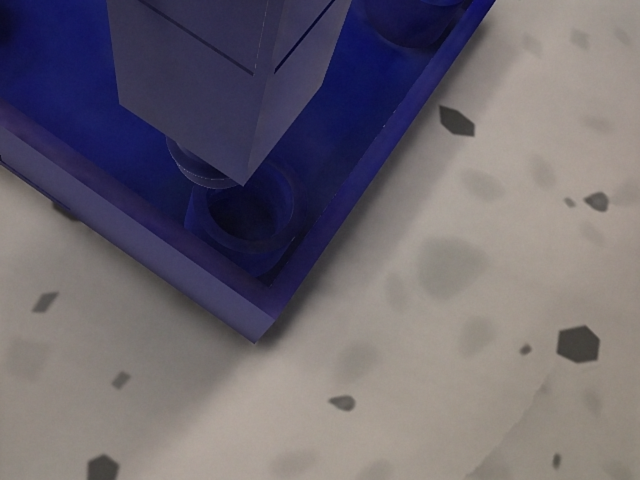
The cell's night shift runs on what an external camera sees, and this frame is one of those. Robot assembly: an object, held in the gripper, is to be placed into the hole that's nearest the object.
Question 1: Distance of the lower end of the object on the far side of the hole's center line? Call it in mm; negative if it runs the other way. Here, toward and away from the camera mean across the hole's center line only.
-5.2
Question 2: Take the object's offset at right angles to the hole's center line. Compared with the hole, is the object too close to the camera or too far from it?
Too close
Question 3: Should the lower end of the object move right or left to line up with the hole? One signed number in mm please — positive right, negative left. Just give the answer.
12.4
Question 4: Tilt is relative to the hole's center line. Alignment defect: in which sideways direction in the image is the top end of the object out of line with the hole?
Left
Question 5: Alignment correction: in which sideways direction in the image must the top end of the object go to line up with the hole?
Right
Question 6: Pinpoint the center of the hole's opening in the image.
x=250, y=198
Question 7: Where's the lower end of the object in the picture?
x=217, y=151
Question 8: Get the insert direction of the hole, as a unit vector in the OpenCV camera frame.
[-0.27, 0.33, 0.90]
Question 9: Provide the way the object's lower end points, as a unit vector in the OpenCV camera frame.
[-0.19, 0.35, 0.92]
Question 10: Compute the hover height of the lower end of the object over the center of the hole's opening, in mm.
29.3 mm
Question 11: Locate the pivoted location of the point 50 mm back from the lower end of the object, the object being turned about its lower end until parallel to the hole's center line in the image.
x=255, y=24
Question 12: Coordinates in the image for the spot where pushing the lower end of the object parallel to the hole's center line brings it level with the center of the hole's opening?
x=202, y=198
